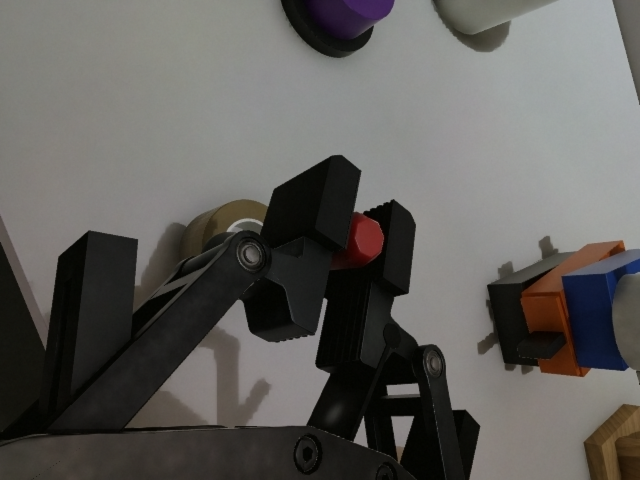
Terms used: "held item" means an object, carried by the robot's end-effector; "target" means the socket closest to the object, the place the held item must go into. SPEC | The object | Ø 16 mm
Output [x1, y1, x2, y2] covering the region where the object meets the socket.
[70, 150, 300, 380]
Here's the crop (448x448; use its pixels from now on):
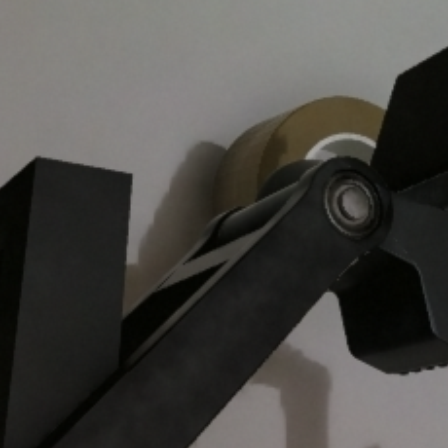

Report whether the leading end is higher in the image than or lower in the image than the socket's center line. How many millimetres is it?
2 mm lower

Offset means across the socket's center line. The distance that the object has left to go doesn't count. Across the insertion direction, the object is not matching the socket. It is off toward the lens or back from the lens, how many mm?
Toward the lens, 13 mm.

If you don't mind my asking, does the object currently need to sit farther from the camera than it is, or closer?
farther
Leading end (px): (304, 215)
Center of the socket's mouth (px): (351, 192)
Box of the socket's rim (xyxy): [302, 138, 397, 246]
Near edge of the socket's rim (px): (303, 201)
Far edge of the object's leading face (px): (351, 205)
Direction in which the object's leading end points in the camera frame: [-0.60, 0.11, 0.79]
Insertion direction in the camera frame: [-0.60, 0.12, 0.79]
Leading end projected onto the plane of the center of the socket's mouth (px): (281, 219)
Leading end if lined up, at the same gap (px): (376, 186)
